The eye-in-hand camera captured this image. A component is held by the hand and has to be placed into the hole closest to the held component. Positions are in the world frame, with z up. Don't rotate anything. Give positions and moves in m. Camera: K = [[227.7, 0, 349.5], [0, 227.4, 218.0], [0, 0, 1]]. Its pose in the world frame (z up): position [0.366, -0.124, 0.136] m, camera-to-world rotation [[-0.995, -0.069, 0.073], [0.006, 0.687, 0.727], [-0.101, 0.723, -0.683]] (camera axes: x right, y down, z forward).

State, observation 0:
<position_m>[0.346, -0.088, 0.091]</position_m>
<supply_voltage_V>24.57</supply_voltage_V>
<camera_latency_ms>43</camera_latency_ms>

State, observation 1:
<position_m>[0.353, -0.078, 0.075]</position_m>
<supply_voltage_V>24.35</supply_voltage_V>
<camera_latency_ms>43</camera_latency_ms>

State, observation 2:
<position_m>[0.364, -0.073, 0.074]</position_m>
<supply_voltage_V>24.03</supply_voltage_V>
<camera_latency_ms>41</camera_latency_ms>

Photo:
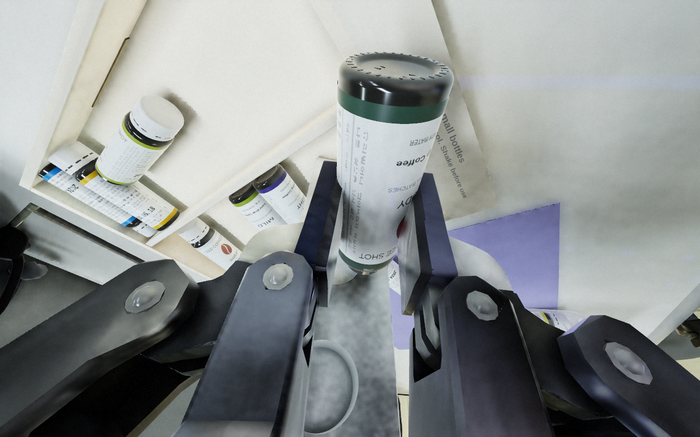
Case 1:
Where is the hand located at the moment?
[0.364, -0.073, 0.074]
